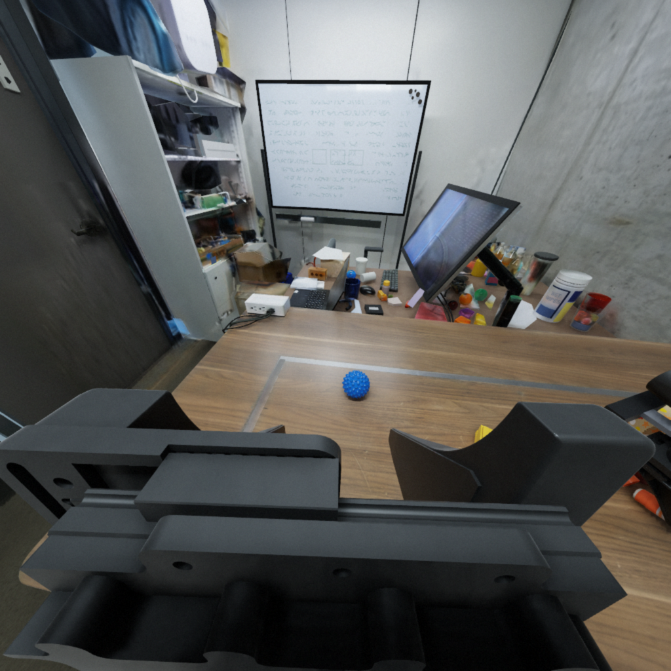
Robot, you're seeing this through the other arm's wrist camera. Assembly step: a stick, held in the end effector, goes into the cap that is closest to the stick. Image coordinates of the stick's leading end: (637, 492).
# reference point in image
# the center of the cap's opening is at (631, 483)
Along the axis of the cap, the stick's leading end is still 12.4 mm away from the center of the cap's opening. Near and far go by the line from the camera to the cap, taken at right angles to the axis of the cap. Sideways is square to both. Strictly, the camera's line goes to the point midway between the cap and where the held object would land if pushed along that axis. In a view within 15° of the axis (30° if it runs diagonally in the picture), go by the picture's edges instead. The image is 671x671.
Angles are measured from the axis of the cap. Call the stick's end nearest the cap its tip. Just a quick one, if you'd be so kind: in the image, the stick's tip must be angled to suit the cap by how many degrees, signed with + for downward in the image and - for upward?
-19°
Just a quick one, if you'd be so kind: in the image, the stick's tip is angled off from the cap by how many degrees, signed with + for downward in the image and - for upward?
+19°
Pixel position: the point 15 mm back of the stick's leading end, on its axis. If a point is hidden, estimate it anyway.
(650, 501)
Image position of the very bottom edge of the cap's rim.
(623, 486)
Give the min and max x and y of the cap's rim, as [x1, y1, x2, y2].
[623, 480, 639, 486]
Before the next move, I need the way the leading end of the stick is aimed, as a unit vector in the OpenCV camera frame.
[-0.20, -0.26, 0.94]
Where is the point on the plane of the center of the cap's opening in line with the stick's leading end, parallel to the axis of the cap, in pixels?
(628, 484)
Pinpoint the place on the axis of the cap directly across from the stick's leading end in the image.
(639, 491)
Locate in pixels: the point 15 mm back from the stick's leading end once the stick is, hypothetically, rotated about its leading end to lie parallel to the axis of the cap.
(647, 503)
